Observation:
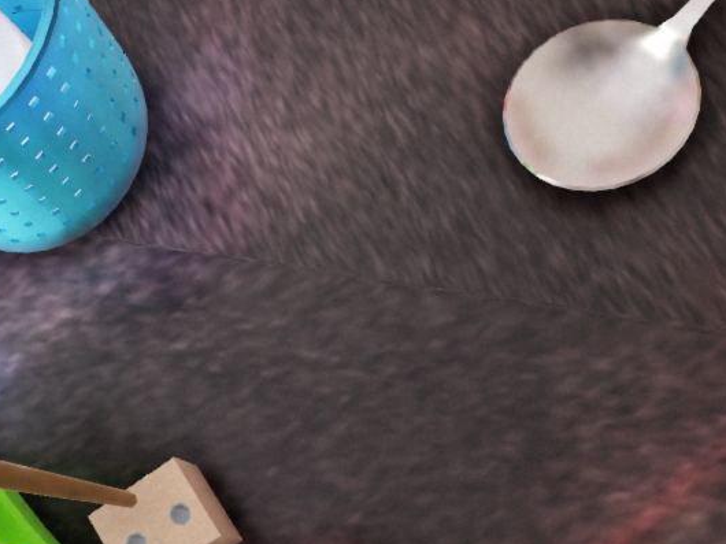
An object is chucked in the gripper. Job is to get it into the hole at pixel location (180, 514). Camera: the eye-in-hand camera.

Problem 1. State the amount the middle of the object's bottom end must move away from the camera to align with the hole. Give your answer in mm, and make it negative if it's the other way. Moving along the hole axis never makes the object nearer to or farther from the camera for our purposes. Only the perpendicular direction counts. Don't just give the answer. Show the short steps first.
Leading end at (129, 500), hole at (180, 514)
Gap along the axis ≈ 21.1 mm
Pushed straight in, it lands at (153, 506)
Its miss has a component of 27.9 px farther from the camera
Scale that way ≈ 3.32 px/mm
Offset = 27.9 / 3.32 = 8.4 mm
Answer: -8.4
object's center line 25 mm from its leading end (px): (97, 493)
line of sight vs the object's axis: 20°
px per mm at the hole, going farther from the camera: 3.4
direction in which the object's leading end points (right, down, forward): [0.37, 0.22, 0.90]
